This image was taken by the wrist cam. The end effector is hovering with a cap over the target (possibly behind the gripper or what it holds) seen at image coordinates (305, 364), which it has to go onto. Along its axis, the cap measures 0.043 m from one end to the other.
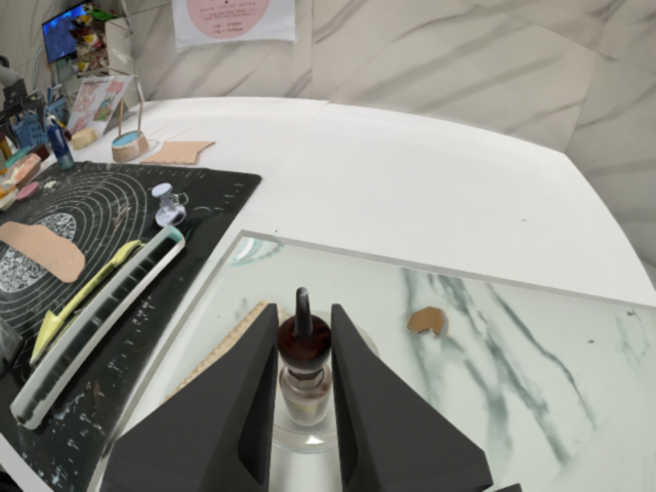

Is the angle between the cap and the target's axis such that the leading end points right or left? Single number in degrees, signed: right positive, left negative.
0
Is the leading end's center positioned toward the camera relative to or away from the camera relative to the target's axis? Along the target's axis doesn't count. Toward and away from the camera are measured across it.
Away
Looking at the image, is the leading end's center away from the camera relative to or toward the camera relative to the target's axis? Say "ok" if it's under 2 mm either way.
ok
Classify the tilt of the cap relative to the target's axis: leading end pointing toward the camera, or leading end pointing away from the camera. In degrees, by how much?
Away, 1 degree
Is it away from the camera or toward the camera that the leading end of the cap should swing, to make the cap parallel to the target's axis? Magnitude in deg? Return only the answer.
Toward, 1 degree
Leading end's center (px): (305, 351)
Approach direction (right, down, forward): [-0.04, 0.71, 0.70]
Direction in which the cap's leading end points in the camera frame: [-0.04, 0.70, 0.71]
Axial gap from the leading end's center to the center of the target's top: 9.8 mm
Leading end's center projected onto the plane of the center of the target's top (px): (305, 361)
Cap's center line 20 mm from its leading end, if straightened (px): (303, 327)
